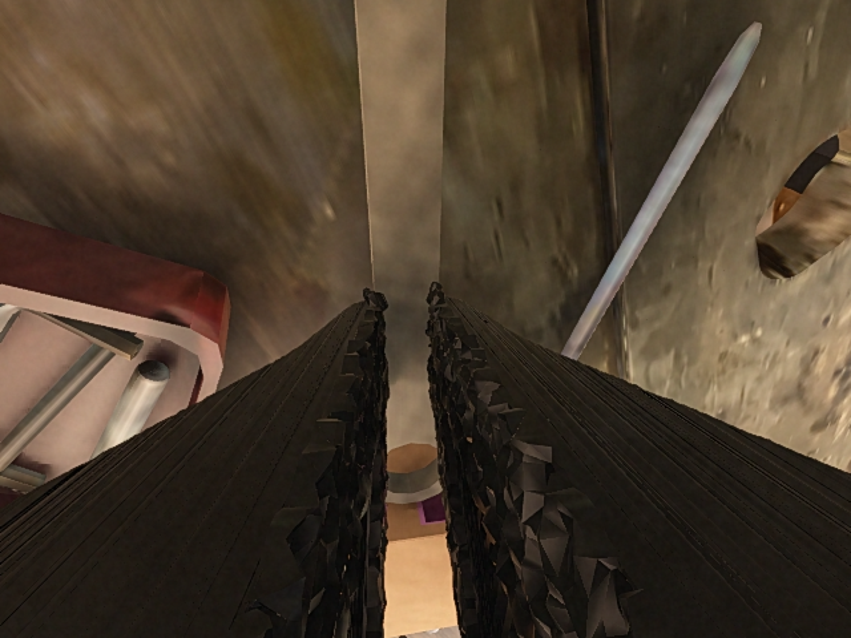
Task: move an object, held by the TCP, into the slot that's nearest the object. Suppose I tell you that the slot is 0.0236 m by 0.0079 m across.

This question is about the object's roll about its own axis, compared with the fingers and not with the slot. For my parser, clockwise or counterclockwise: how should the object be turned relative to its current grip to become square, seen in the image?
clockwise
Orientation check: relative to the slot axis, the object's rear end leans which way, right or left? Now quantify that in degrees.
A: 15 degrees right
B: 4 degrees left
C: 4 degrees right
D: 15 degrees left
B
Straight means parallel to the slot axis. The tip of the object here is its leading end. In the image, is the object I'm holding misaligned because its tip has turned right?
Yes
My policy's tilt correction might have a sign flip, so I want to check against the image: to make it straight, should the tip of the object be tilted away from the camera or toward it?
The tip should be tilted away from the camera.
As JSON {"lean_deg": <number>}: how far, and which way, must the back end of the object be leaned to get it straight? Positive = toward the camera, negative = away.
{"lean_deg": 3}
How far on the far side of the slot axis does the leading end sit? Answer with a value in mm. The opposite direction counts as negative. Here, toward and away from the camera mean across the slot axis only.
-2.6
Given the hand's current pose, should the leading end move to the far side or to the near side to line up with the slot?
far side
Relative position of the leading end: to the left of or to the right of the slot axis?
left
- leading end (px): [409, 491]
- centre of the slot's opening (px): [472, 500]
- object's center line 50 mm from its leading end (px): [406, 299]
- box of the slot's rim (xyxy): [419, 480, 525, 522]
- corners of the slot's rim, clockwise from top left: [419, 491], [514, 480], [525, 509], [425, 522]
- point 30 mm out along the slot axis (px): [491, 410]
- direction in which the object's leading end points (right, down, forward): [-0.01, 0.85, 0.52]
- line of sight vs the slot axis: 35 degrees
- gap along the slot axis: 2.7 mm
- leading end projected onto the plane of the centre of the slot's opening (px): [409, 499]
